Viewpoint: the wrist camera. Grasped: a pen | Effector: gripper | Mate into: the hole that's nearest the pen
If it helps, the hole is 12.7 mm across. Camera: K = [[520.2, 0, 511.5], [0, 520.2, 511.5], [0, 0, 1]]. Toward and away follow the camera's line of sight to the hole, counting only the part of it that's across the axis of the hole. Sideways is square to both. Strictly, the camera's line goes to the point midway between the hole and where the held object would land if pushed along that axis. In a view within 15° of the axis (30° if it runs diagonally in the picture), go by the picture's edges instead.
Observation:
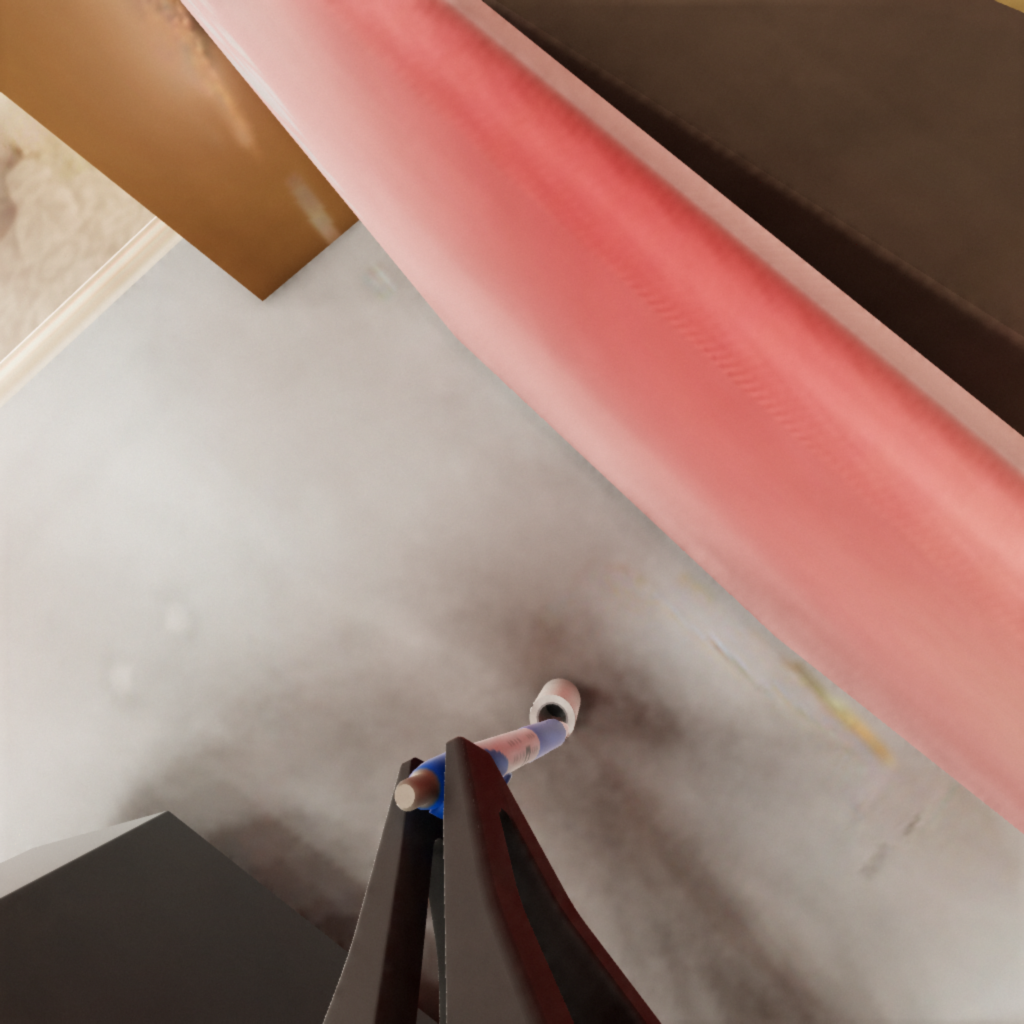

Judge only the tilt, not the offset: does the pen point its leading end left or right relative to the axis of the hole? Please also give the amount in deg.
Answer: Right, 10°
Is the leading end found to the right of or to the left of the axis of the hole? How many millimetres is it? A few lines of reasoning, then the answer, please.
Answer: Leading end at (564, 728), hole at (552, 718)
Gap along the axis ≈ 25.6 mm
Pushed straight in, it lands at (568, 712)
Its miss has a component of 13.8 px right
Scale that way ≈ 2.21 px/mm
Offset = 13.8 / 2.21 = 6.2 mm
Final answer: Right, 6.2 mm
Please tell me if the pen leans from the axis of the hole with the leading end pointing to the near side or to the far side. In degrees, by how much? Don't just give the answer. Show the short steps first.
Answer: Leading end at (564, 728)
50 mm back along its center line: (533, 741)
If it were straight, that would be at (550, 772)
The difference has a component of 19.0 px to the near side
At about 3.14 px/mm, that's 19.0 / 3.14 = 6.1 mm
Its tail end leans asin(6.1 / 50) = 7° that way, so its leading end points to the far side
Final answer: Far side, 7°
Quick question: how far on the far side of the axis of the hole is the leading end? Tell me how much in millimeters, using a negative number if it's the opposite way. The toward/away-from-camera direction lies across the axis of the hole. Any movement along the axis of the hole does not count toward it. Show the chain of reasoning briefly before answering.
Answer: Leading end at (564, 728), hole at (552, 718)
Gap along the axis ≈ 25.6 mm
Pushed straight in, it lands at (568, 712)
Its miss has a component of 11.8 px to the near side
Scale that way ≈ 2.18 px/mm
Offset = 11.8 / 2.18 = 5.4 mm
Final answer: -5.4
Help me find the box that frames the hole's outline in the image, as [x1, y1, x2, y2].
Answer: [538, 704, 565, 732]
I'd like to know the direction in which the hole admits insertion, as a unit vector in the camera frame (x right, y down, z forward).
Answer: [0.18, 0.12, 0.97]
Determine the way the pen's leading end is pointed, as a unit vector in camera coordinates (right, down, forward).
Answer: [0.29, 0.29, 0.91]
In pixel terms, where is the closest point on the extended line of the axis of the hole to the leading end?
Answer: (545, 734)
